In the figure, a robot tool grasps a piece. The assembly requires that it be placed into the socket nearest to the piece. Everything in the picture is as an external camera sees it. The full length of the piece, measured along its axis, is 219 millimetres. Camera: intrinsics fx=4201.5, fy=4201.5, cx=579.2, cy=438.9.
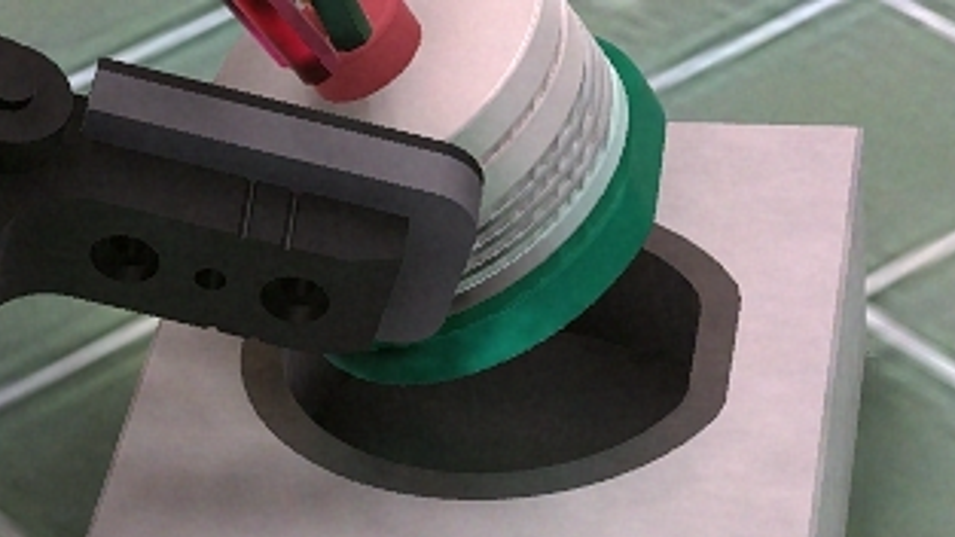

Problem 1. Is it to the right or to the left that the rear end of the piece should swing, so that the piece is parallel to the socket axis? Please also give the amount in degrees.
Right, 25 deg
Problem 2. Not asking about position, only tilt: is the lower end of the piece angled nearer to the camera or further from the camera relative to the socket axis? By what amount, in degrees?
Further, 7 deg
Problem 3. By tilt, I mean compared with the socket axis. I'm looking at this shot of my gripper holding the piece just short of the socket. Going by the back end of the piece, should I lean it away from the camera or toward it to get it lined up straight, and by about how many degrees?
Away from the camera, 7°
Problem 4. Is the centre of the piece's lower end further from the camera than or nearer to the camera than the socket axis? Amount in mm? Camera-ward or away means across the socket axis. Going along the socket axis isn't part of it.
Further, 7.5 mm
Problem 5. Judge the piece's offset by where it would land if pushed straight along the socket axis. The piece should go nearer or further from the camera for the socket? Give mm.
Nearer, 7.5 mm.
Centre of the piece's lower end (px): (490,227)
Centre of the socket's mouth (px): (497,342)
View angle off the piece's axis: 54 deg
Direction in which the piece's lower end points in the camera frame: [0.46, 0.62, 0.64]
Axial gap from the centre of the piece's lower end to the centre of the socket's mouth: 8.7 mm
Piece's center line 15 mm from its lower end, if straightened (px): (481,100)
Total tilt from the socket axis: 26 deg
